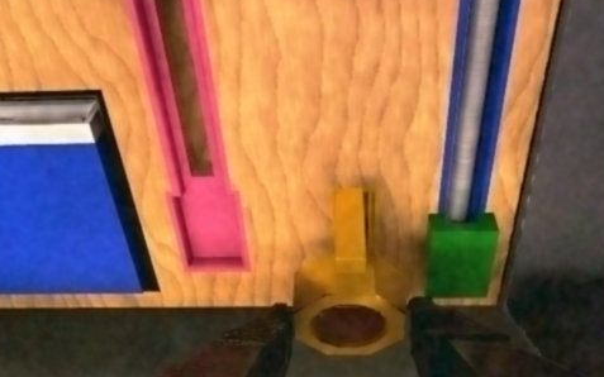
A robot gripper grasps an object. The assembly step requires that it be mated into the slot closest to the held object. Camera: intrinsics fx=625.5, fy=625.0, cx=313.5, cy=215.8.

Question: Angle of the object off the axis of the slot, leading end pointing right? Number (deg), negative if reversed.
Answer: 0

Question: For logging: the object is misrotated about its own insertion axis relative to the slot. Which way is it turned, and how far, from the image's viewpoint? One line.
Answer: clockwise 2 degrees

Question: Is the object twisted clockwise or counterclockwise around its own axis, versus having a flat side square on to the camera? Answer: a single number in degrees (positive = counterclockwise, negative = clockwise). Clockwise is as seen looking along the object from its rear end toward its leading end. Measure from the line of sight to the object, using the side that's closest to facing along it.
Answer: -2

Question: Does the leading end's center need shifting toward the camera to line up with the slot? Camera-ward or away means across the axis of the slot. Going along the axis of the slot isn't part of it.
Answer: No

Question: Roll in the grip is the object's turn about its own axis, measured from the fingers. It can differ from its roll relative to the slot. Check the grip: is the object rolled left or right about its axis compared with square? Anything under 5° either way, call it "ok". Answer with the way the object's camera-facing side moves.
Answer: ok

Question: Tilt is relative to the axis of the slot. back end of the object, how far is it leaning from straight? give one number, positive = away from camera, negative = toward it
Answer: +8°

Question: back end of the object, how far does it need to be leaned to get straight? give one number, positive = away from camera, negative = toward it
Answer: -8°

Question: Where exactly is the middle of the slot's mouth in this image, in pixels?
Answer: (356, 246)

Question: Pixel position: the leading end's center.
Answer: (346, 235)

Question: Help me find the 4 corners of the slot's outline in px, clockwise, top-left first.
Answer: (338, 193), (373, 193), (371, 291), (340, 292)

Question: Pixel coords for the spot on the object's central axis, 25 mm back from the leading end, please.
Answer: (348, 316)

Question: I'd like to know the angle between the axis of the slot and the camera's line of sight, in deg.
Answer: 43°

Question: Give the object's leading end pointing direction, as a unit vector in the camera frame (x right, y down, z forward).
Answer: [0.02, -0.74, 0.67]

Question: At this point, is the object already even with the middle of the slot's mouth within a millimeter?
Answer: No

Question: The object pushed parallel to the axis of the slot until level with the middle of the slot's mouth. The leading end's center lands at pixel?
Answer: (346, 208)

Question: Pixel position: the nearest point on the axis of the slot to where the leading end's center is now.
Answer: (356, 273)

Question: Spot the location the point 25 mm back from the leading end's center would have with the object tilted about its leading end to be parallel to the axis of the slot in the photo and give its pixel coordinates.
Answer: (347, 307)
